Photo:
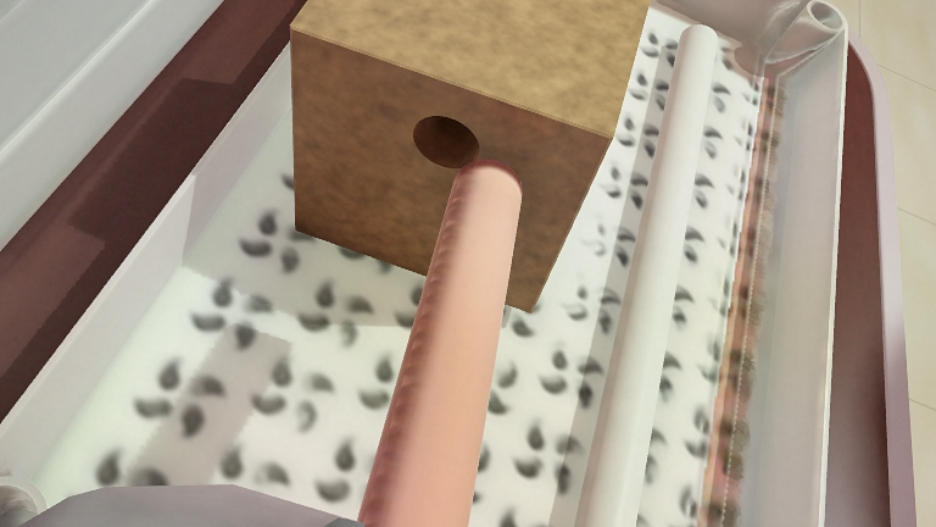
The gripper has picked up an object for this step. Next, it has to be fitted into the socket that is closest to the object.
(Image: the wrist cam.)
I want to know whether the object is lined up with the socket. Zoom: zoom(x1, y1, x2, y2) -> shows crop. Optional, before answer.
zoom(320, 0, 730, 410)
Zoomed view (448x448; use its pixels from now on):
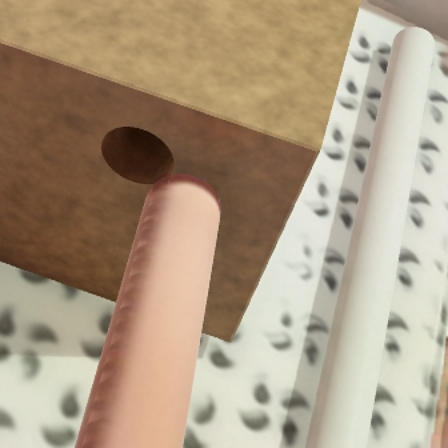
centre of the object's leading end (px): [183, 206]
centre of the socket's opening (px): [137, 156]
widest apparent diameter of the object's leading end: 76 px
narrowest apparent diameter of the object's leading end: 62 px
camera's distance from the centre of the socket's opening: 18.5 cm
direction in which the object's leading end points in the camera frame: [0.15, -0.64, 0.76]
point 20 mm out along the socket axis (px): [107, 223]
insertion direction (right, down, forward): [0.29, -0.77, 0.58]
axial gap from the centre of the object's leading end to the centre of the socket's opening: 1.25 cm
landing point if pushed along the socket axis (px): [199, 164]

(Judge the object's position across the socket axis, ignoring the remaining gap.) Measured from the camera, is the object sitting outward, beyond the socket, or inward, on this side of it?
Inward

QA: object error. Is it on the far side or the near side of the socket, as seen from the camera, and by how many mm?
Near side, 5.2 mm

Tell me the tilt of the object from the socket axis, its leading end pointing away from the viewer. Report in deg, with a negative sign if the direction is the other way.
15

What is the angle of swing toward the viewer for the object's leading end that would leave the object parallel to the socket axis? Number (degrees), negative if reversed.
15

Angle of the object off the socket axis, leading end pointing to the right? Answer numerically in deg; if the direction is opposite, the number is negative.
-4

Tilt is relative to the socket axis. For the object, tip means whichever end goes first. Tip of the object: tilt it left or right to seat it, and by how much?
Right by 4°
